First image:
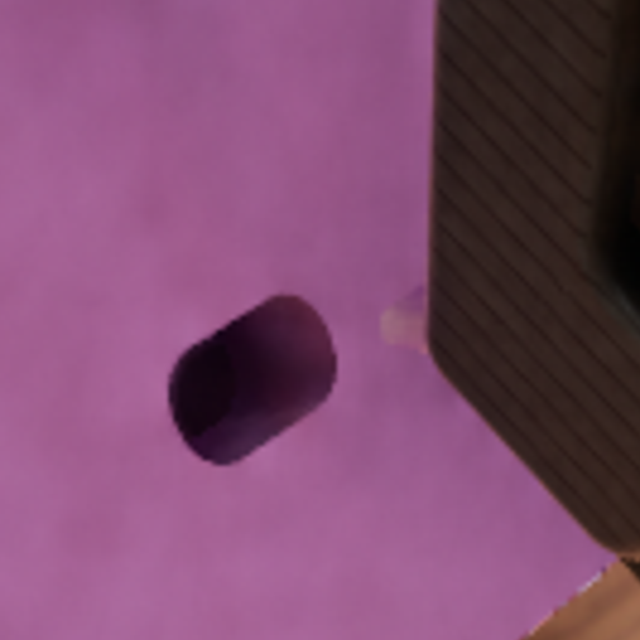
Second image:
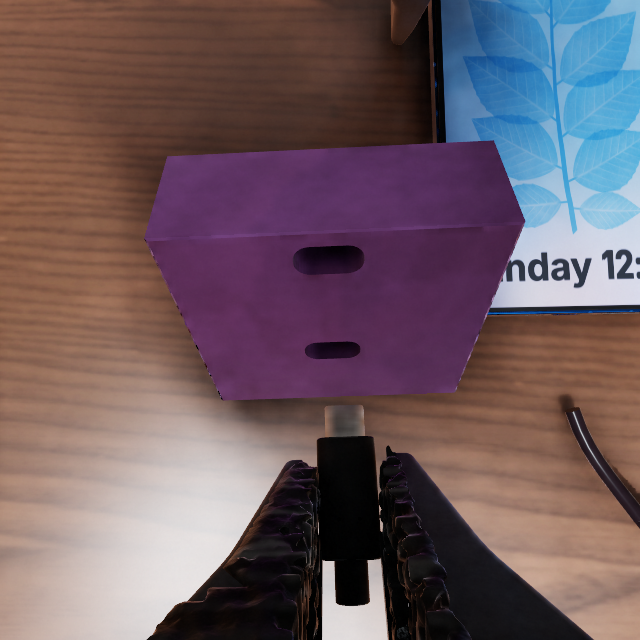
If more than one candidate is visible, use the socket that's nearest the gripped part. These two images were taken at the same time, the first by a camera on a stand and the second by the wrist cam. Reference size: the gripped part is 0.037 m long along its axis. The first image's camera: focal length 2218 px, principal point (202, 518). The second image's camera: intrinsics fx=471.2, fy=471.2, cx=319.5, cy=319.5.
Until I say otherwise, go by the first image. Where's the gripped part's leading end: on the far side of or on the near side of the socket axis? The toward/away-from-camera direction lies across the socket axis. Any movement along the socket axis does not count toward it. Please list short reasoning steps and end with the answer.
The first image: leading end at (428, 300), socket at (254, 378)
The second image: leading end at (343, 406), socket at (332, 350)
Let g be the gap along the axis, d the offset away from the first image's camera, and s the offset downward in the first image
s ≈ -2.4 mm
In the first image it looks 10.1 mm out along the axis: 0.6 g + 0.8 d + 0.01 s = 10.1
In the second image it looks 11.9 mm out along the axis: 0.85 g + 0.16 d + 0.5 s = 11.9
Solving: g = 15.2 mm, d = 1.3 mm
Answer: Far side
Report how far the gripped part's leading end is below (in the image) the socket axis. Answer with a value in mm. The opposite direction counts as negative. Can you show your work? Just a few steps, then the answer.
Leading end at (428, 300), socket at (254, 378)
Gap along the axis ≈ 15.2 mm
Pushed straight in, it lands at (263, 335)
Its miss has a component of 40.8 px toward the top of the picture
Scale that way ≈ 16.76 px/mm
Offset = 40.8 / 16.76 = 2.4 mm
Answer: -2.4
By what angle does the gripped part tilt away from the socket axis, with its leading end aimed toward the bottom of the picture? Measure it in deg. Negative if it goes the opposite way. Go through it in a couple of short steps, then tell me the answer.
Leading end at (428, 300)
10 mm back along its center line: (571, 318)
If it were straight, that would be at (557, 273)
The difference has a component of 47.5 px toward the bottom of the picture
At about 19.7 px/mm, that's 47.5 / 19.7 = 2.4 mm
Its rear end leans asin(2.4 / 10) = 14° that way, so its leading end points toward the top of the picture
Answer: -14
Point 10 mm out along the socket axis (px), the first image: (359, 359)
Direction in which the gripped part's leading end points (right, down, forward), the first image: [-0.66, -0.17, 0.73]
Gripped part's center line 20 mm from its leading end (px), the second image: (348, 507)
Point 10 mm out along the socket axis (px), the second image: (334, 388)
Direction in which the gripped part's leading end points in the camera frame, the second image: [-0.03, -0.93, 0.36]
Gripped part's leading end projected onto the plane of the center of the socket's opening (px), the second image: (340, 345)
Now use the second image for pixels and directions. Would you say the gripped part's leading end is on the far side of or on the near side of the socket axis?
Near side
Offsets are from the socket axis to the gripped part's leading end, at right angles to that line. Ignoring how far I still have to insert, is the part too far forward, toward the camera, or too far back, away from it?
It's too far forward.
